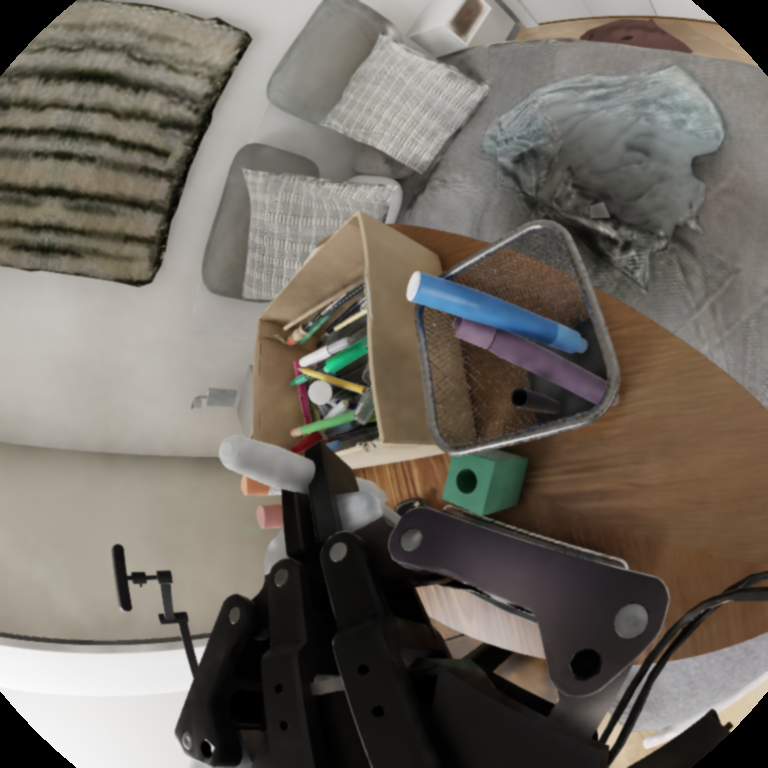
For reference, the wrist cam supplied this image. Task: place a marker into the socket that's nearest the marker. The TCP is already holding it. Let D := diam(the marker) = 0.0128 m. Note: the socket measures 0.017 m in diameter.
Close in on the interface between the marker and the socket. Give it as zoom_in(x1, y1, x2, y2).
zoom_in(310, 400, 510, 600)
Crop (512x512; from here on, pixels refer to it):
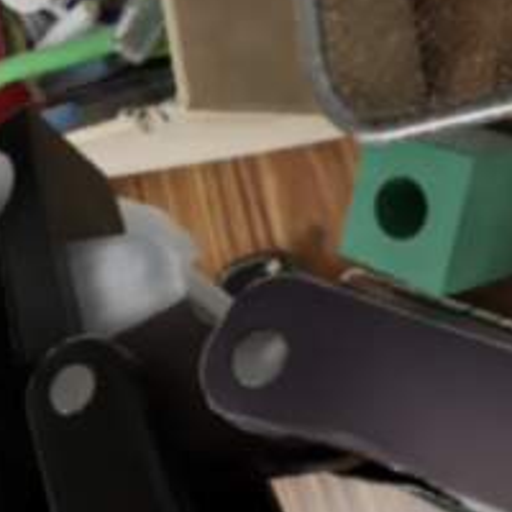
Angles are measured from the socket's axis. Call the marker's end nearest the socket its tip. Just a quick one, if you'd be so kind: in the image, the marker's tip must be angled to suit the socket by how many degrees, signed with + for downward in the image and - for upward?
-8°
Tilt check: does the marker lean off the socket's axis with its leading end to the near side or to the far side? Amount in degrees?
29° to the far side
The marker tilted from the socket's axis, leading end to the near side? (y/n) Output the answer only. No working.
No
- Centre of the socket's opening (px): (400, 208)
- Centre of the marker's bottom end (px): (194, 254)
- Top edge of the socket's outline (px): (396, 176)
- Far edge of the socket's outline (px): (374, 212)
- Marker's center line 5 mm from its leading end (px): (185, 252)
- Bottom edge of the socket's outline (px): (404, 240)
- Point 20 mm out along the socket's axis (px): (353, 214)
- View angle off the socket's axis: 35°
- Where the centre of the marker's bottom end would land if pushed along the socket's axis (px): (399, 226)
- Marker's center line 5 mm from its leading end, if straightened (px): (175, 256)
